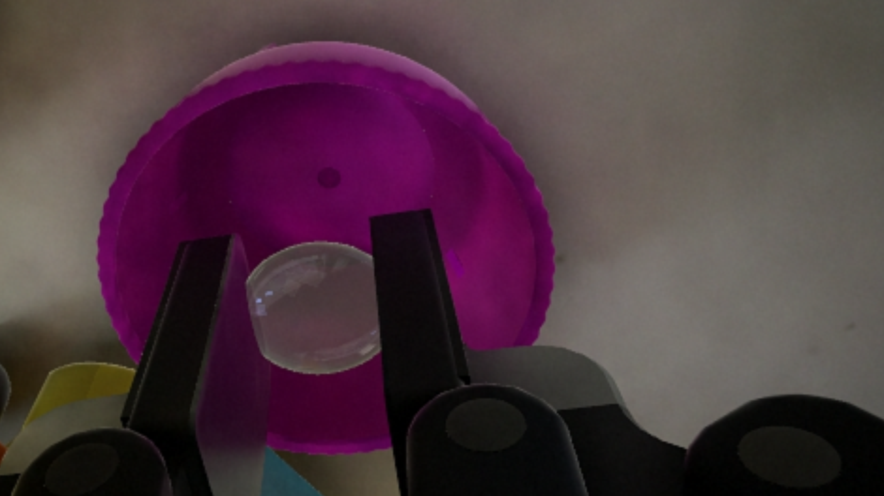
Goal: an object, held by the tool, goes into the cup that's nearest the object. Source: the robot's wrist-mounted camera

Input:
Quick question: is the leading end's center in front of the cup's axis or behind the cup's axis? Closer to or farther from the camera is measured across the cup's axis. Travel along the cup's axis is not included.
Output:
in front

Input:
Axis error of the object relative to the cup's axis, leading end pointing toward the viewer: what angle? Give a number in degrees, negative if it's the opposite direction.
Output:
6.2

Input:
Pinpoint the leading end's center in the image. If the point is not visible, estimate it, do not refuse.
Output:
[319, 296]

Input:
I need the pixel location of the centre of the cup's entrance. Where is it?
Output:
[321, 283]

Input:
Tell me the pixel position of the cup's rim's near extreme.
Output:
[334, 83]

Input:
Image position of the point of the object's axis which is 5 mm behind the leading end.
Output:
[319, 322]

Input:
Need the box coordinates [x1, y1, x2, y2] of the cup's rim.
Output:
[115, 83, 535, 444]

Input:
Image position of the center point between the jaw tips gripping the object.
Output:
[318, 293]

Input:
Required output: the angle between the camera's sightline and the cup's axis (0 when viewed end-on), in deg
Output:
31.9

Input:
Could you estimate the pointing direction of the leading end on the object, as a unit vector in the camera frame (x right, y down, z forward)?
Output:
[0.03, -0.55, 0.83]

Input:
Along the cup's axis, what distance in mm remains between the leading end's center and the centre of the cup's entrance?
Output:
4.2 mm

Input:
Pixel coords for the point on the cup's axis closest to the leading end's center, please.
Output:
[320, 301]

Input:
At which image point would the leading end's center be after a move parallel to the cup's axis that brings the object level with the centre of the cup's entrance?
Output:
[320, 278]

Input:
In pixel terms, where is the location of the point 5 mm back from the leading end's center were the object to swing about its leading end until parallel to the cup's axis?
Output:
[318, 318]

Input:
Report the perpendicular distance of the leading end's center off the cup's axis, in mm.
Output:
0.8
